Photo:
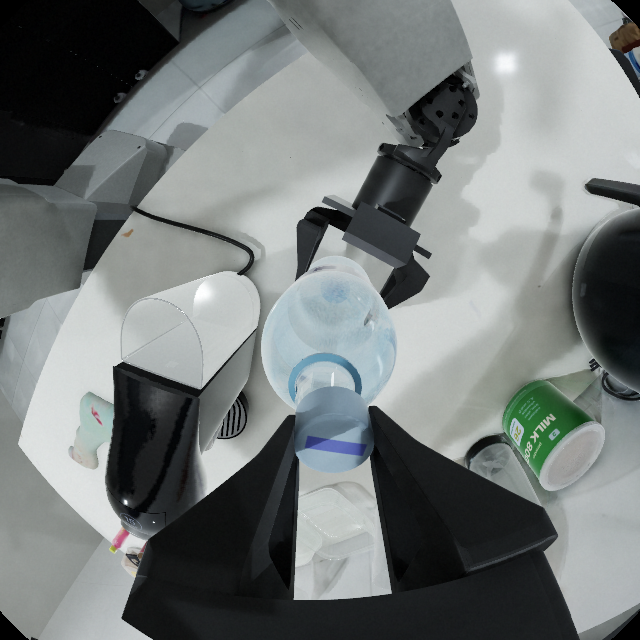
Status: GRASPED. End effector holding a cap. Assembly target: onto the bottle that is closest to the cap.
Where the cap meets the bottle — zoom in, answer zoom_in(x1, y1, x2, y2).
zoom_in(260, 360, 400, 500)
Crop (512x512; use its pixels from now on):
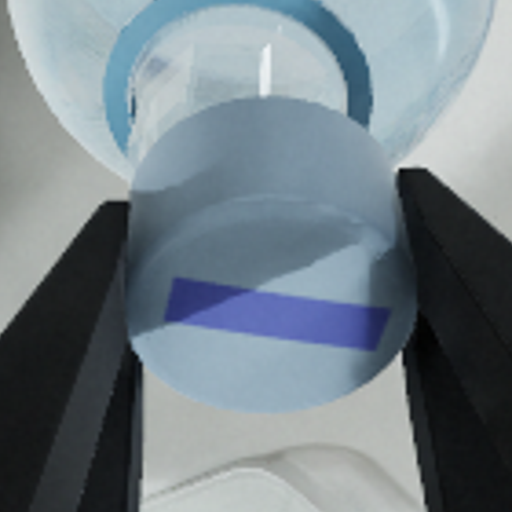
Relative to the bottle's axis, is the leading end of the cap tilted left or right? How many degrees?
Left, 4 deg
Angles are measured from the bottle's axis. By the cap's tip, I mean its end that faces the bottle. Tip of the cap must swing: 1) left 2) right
2
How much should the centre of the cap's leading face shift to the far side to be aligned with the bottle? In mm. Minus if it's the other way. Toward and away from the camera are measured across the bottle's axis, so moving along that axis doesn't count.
-2
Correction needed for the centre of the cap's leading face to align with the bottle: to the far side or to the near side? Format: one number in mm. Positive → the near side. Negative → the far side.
+2
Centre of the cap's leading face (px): (264, 211)
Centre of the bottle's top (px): (227, 186)
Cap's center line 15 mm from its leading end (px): (271, 304)
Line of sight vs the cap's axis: 36 deg
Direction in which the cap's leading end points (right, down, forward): [-0.01, -0.30, 0.95]
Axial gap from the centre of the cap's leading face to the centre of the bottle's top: 2 mm
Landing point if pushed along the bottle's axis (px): (264, 200)
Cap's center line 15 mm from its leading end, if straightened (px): (259, 299)
